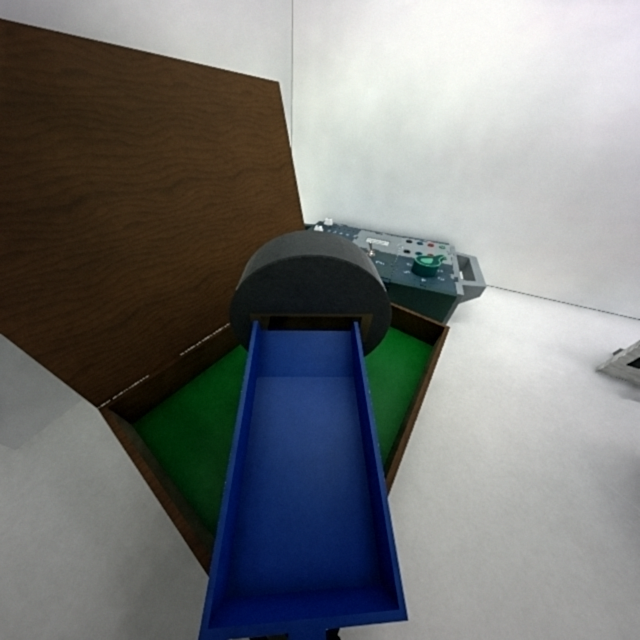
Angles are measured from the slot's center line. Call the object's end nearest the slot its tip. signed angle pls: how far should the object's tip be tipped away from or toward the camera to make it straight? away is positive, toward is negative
+11.7°
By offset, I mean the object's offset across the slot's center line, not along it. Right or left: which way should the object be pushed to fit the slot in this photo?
It should be pushed to the right.
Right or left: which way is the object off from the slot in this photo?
It's off to the left.
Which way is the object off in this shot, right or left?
It's off to the left.
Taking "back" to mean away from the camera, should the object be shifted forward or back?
back
